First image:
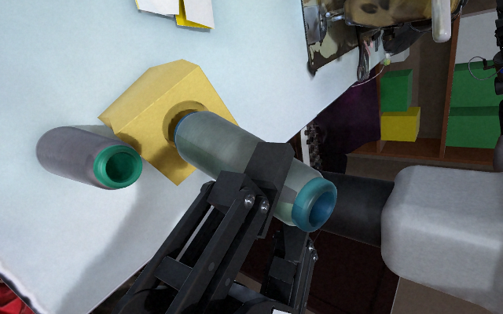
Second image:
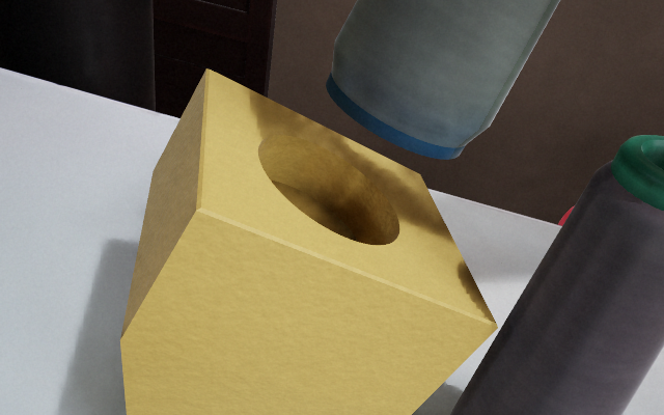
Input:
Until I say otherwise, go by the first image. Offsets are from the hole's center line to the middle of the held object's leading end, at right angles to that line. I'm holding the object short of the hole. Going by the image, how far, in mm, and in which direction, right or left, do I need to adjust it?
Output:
2.6 mm, right
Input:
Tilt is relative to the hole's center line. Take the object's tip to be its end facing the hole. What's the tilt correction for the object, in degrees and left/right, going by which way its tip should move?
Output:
6° right
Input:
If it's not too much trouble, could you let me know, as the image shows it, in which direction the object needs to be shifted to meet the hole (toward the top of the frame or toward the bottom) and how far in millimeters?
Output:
Toward the bottom of the frame, 2.6 mm
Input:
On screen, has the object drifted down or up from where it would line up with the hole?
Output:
Up
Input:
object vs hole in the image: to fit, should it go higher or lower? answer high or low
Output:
low
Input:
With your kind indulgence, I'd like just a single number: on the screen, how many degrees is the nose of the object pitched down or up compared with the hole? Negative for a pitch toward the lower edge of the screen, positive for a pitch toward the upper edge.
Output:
-4°
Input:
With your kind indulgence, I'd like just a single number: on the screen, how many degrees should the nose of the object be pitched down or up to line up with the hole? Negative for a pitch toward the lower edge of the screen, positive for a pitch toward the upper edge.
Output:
+4°
